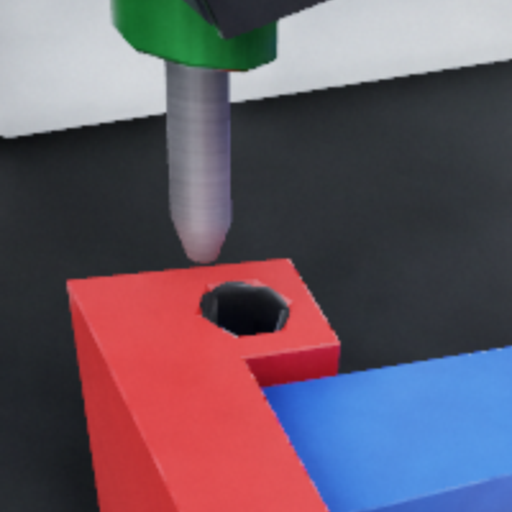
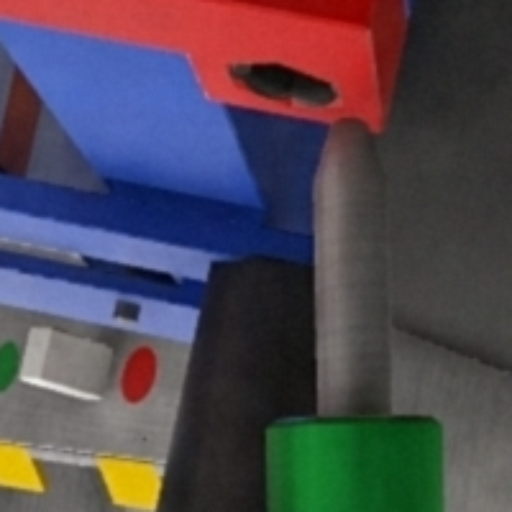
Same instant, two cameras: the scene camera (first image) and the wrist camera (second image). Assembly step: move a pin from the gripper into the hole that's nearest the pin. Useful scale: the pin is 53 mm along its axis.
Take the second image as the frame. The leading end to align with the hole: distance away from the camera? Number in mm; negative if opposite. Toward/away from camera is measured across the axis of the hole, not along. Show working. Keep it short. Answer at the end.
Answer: The second image: leading end at [349, 120], hole at [284, 85]
The first image: leading end at [202, 258], hole at [246, 307]
Let g be the gap along the axis, d the offset away from the second image's camera, and s the offset to the right in the second image
s ≈ 5.8 mm
In the second image it looks 1.4 mm out along the axis: 0.95 g + 0.3 d - 0.01 s = 1.4
In the first image it looks -4.6 mm across the axis (right is positive): 0.98 d - 0.19 s = -4.6
Solving: g = 2.7 mm, d = -3.6 mm
Answer: +3.6

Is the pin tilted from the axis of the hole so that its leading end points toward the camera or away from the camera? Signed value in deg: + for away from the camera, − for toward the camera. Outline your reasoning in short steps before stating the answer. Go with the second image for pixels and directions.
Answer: If it were straight, the pin would be seen about 73° from end-on
It's seen about 76° from end-on
Its back end leans 76 - 73 = 3° away from the camera, so its leading end points toward the camera
Answer: -3

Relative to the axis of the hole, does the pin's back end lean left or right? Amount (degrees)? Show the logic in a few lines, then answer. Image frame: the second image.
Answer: Leading end at [349, 120]
30 mm back along its center line: [357, 494]
If it were straight, that would be at [269, 484]
The difference has a component of 88.6 px right
At about 12.44 px/mm, that's 88.6 / 12.44 = 7.1 mm
Its back end leans asin(7.1 / 30) = 14° that way, so its leading end points left
Answer: right, 14 deg
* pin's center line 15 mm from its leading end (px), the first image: [199, 133]
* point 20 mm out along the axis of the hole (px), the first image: [247, 165]
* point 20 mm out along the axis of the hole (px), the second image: [231, 321]
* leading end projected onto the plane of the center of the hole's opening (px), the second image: [356, 89]
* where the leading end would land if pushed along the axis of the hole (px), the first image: [202, 275]

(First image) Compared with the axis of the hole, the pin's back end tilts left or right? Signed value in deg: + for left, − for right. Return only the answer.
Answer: 0

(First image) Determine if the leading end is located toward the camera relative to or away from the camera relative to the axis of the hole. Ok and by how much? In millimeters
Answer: away, 5.1 mm

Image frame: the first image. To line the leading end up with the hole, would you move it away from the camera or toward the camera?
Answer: toward

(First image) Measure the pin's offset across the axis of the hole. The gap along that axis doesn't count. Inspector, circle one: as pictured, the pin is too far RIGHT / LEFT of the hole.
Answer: Left
